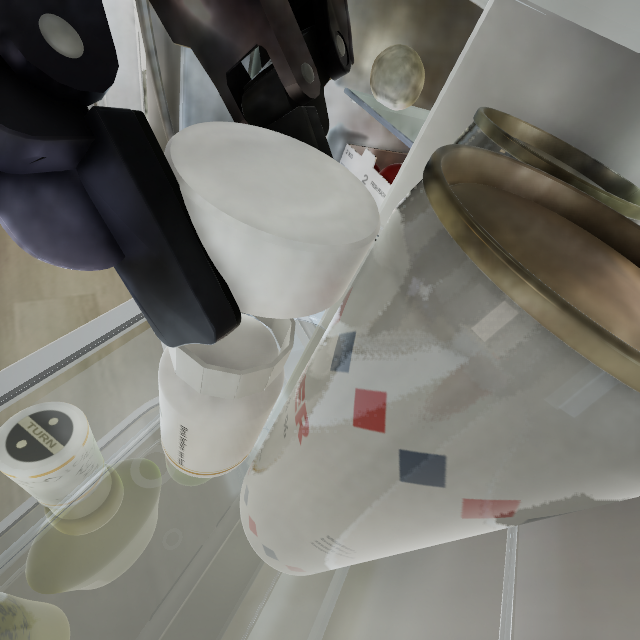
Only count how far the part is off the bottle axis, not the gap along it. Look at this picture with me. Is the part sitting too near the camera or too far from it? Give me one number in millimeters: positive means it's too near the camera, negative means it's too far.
+1.5 mm
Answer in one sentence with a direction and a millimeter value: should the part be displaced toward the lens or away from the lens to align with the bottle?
It should be displaced 1.5 mm away from the lens.
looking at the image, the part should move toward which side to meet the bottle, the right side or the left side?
the left side
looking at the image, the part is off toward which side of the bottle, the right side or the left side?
the right side
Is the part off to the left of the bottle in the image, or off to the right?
It's off to the right.
